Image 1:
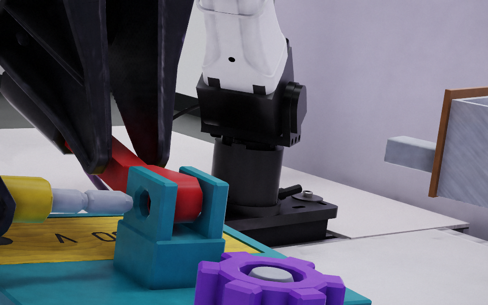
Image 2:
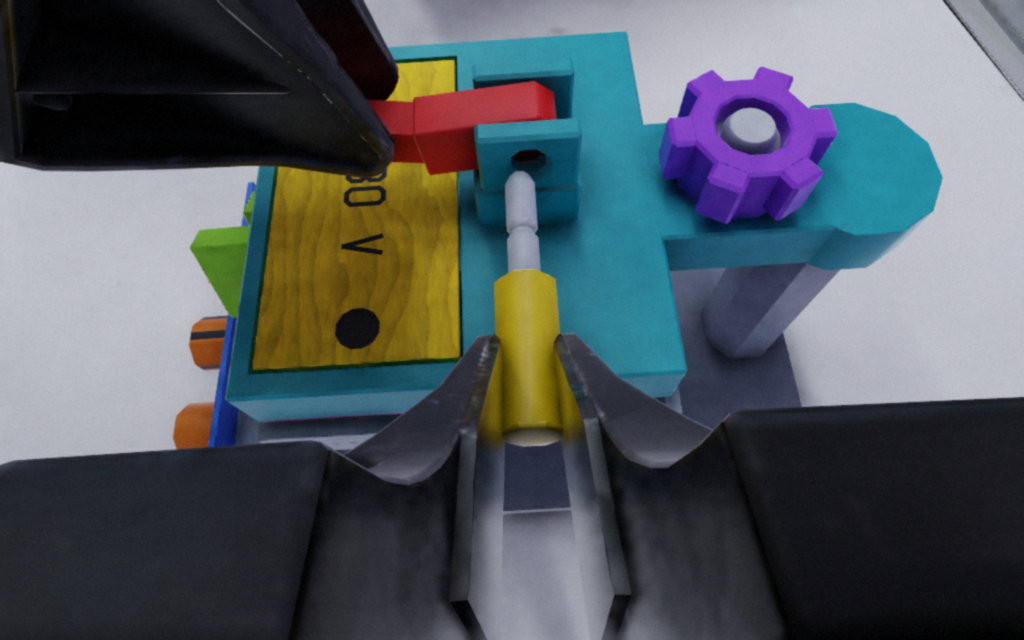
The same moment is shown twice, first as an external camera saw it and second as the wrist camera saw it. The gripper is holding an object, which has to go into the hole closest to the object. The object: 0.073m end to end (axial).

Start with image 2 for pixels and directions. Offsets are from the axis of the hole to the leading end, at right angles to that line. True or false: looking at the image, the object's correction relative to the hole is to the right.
True

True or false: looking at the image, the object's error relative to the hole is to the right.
False

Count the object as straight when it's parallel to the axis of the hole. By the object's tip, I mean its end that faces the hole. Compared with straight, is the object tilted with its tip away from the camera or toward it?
It's tilted with its tip away from the camera.

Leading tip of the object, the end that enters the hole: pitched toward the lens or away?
Away
